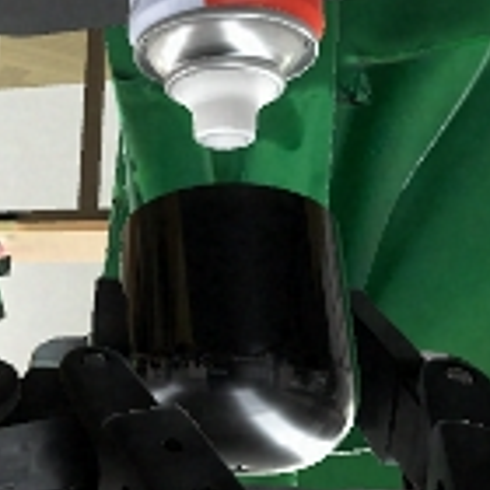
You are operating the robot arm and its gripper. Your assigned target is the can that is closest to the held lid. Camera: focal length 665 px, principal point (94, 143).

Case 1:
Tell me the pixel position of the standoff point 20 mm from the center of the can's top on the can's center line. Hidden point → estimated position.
(225, 215)

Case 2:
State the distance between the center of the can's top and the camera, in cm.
17.9 cm

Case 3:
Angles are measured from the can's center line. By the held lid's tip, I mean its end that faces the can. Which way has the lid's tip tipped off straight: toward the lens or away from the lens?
Away from the lens, by 17°.

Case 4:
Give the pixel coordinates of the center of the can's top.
(224, 141)

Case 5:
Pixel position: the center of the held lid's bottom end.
(227, 238)

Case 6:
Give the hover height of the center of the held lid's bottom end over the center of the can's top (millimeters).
25.7

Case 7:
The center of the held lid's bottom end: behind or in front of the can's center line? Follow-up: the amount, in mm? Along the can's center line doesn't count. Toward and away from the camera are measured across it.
Hard to tell from this view: probably between 4.0 mm in front and 9.0 mm behind. A closer look or another angle would help.

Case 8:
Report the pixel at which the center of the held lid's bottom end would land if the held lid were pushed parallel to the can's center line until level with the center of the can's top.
(226, 141)

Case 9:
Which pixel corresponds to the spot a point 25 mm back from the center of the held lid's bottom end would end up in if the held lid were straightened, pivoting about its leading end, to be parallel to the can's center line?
(229, 341)

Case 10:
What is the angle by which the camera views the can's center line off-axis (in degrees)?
72
